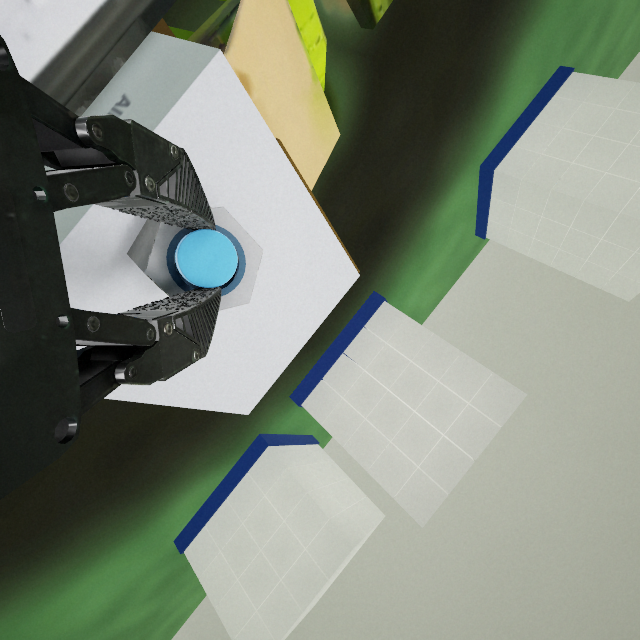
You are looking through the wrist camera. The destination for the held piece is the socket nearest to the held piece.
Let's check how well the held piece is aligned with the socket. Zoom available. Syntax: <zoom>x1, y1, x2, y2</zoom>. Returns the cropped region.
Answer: <zoom>140, 190, 270, 320</zoom>
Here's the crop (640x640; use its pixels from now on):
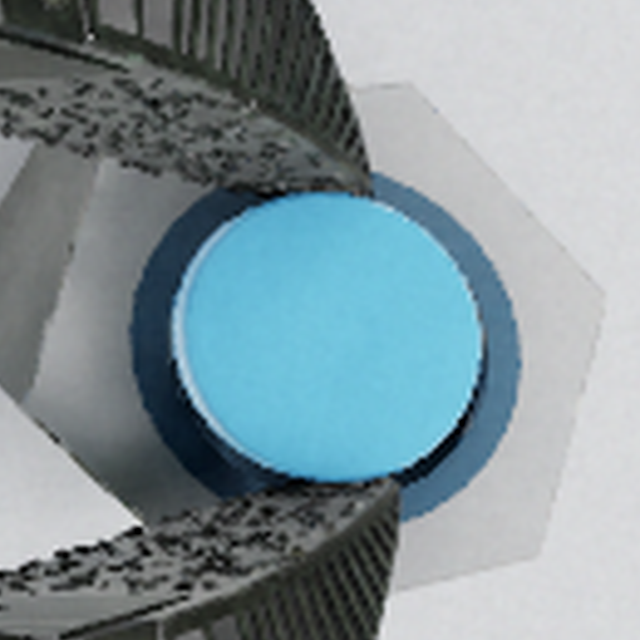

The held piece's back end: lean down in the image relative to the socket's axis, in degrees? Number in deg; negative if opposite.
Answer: 9

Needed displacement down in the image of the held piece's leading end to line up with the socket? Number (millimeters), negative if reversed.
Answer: -0.7
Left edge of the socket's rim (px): (167, 338)

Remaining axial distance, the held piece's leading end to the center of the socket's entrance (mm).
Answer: Can't tell exactly when looking along the axis: about 0 to 22 mm. A side view would settle it.
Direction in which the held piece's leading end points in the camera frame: [-0.42, -0.16, 0.90]
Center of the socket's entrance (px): (333, 349)
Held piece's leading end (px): (323, 340)
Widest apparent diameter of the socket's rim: 325 px
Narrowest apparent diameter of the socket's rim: 297 px

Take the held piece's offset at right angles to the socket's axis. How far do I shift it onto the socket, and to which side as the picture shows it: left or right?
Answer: 1.8 mm to the right
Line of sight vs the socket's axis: 10°
